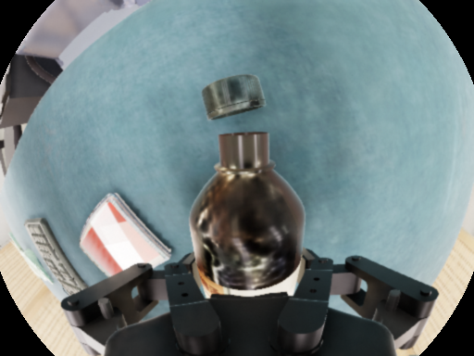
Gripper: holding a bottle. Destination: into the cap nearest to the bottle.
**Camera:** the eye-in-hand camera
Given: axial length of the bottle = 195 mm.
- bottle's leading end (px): (243, 133)
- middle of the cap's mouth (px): (237, 112)
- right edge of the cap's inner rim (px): (263, 106)
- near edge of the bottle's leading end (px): (243, 135)
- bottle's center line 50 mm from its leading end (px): (247, 222)
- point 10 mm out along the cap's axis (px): (242, 131)
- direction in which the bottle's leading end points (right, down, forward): [-0.06, -0.95, -0.30]
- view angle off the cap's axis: 86.2°
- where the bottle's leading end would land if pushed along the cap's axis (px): (237, 112)
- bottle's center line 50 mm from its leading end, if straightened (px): (264, 220)
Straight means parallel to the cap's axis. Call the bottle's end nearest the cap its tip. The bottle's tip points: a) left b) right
b
